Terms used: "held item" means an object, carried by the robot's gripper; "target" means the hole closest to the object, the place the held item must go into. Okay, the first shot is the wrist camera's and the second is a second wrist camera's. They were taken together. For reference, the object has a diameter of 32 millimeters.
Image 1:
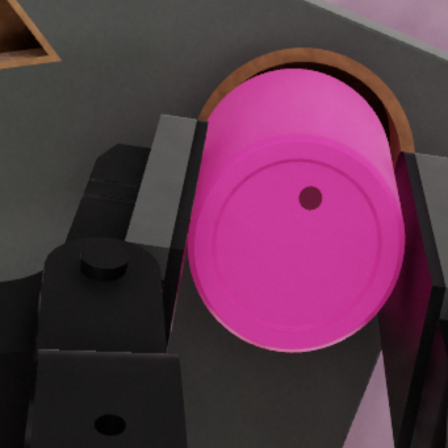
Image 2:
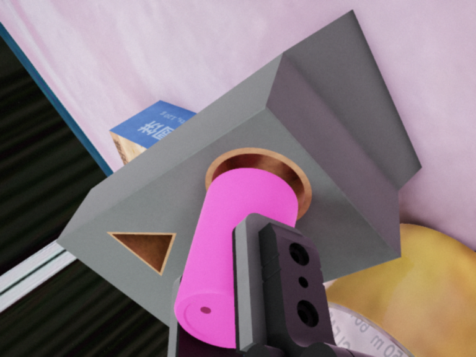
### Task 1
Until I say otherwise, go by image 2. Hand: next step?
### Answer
Swing the object's back end 2° left, pivoting on its leading end. Shift the object 1 mm right and 2 mm to the near side. Then guide it straight in.
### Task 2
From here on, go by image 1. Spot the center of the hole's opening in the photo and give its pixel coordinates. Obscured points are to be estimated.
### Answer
x=303, y=160
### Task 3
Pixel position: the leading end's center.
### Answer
x=293, y=165
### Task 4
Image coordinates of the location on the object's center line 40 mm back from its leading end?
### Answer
x=302, y=232
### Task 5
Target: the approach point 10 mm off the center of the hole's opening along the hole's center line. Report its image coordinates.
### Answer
x=303, y=172
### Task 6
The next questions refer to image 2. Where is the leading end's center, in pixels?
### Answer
x=251, y=203
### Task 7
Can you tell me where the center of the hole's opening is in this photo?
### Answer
x=257, y=191
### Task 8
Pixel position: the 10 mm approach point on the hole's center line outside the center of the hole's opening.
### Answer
x=251, y=210
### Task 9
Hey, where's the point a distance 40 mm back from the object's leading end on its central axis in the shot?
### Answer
x=229, y=300
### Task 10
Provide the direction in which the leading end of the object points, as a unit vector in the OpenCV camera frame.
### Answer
[0.18, -0.64, 0.75]
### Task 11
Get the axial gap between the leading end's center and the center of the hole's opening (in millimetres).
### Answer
5 mm
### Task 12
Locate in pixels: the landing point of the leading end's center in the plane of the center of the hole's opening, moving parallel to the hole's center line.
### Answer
x=254, y=193
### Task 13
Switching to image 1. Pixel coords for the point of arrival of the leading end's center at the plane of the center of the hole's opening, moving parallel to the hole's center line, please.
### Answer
x=293, y=159
